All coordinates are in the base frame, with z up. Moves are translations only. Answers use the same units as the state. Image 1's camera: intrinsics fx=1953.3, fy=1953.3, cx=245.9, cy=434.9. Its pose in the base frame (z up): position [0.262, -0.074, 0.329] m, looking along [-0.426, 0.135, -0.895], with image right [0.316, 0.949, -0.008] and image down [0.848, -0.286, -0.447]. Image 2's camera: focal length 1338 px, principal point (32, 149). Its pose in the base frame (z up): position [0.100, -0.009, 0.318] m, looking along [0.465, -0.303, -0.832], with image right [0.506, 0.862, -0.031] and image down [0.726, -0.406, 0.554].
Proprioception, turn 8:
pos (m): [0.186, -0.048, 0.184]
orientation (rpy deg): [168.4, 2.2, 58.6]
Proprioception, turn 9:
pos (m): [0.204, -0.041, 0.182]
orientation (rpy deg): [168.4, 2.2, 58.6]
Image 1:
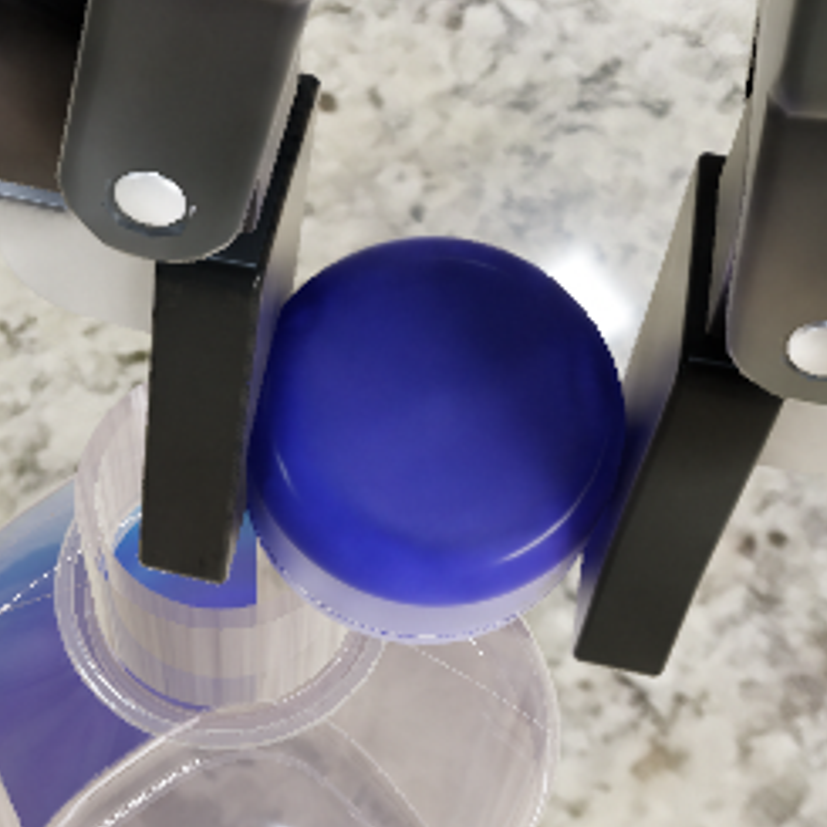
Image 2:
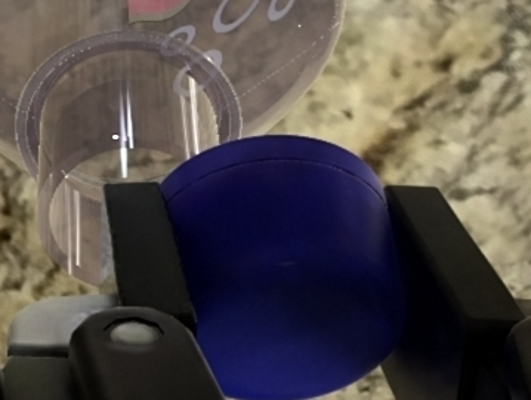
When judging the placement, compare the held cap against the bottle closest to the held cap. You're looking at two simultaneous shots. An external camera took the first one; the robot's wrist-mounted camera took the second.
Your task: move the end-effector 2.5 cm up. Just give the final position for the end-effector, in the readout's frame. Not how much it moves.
[0.204, -0.041, 0.207]
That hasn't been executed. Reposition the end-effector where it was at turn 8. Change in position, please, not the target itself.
[-0.018, -0.007, 0.002]
